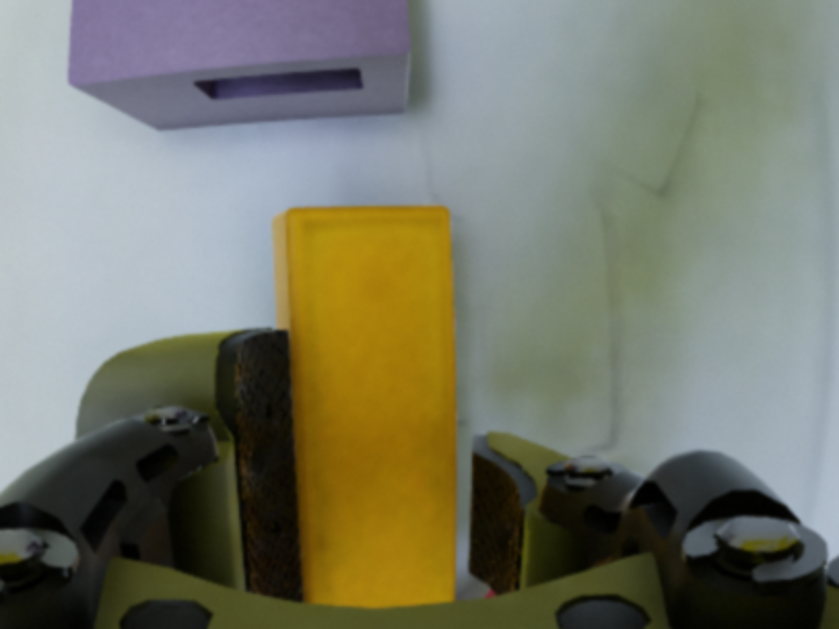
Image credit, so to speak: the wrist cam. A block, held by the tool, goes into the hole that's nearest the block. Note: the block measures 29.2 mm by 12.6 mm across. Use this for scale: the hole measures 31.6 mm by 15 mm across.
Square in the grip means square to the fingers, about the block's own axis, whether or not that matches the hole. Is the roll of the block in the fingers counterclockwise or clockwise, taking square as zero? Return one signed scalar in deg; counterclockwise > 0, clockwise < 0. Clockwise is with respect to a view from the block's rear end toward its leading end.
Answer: -22
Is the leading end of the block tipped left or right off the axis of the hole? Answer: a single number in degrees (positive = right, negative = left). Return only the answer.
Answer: 0
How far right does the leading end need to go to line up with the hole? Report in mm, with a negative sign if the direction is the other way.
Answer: -14
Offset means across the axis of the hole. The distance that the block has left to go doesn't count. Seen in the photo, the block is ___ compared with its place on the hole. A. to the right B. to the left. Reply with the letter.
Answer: A
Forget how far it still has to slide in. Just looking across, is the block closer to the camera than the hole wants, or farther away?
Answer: closer
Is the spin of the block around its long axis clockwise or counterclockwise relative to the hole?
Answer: clockwise
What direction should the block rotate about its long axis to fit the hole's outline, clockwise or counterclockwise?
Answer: counterclockwise
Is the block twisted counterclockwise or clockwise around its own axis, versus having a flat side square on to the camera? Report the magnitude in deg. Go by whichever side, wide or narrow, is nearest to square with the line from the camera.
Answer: clockwise, 20°
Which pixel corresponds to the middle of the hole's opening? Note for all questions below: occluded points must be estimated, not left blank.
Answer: (280, 84)
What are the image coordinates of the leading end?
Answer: (360, 208)
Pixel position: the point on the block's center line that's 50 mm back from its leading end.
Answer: (371, 488)
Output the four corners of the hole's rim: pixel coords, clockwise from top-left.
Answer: (191, 81), (359, 68), (363, 89), (212, 100)
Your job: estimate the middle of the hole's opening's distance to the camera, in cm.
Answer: 12.7 cm
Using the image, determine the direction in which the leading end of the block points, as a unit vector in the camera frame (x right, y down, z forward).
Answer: [-0.04, -1.00, 0.01]
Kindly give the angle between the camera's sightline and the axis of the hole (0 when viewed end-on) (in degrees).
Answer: 74°
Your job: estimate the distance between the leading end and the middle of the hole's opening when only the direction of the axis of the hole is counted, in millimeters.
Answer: 26 mm
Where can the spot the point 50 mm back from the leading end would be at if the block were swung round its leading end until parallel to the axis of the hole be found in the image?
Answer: (368, 487)
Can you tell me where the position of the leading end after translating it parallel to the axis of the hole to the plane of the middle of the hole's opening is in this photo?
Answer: (353, 66)
